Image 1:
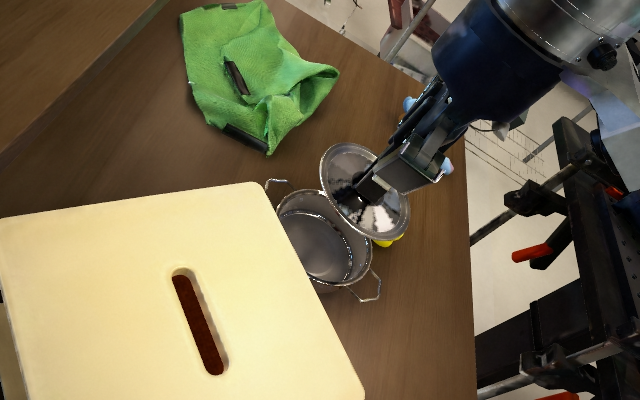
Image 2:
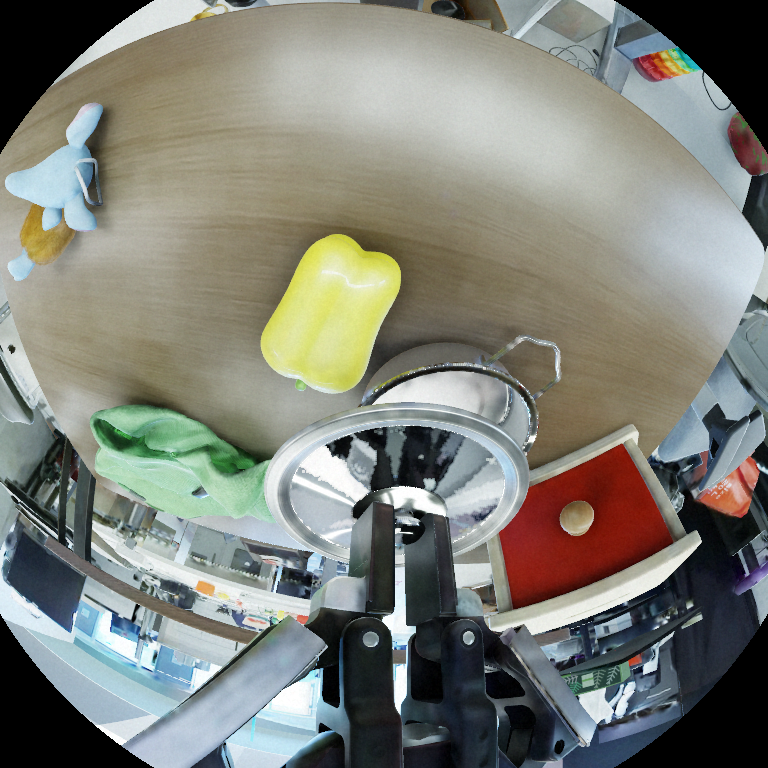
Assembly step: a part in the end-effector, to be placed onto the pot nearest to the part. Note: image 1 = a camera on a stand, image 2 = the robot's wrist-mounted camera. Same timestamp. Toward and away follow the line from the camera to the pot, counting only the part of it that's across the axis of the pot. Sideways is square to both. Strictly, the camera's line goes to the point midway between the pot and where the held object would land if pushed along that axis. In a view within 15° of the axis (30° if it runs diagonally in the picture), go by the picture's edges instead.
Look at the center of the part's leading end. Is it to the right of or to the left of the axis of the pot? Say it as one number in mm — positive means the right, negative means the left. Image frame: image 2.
-22.2

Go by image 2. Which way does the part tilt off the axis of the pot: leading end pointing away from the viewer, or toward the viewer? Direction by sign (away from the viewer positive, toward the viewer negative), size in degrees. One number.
5

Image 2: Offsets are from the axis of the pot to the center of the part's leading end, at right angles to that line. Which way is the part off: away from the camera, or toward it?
toward

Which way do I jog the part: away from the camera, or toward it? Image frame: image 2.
away

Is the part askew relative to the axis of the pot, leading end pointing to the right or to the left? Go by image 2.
left
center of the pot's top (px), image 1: [325, 234]
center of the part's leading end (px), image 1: [365, 191]
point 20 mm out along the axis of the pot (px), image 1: [336, 223]
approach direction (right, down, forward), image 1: [-0.46, 0.55, 0.70]
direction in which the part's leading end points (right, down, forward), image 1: [-0.54, 0.48, 0.69]
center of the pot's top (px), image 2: [445, 446]
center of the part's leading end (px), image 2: [398, 506]
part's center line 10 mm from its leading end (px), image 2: [399, 529]
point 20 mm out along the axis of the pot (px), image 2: [450, 478]
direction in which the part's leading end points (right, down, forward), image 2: [-0.02, -0.53, 0.85]
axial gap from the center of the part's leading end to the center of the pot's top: 44.1 mm
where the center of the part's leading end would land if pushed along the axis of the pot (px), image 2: [398, 424]
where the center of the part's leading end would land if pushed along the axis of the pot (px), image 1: [340, 217]
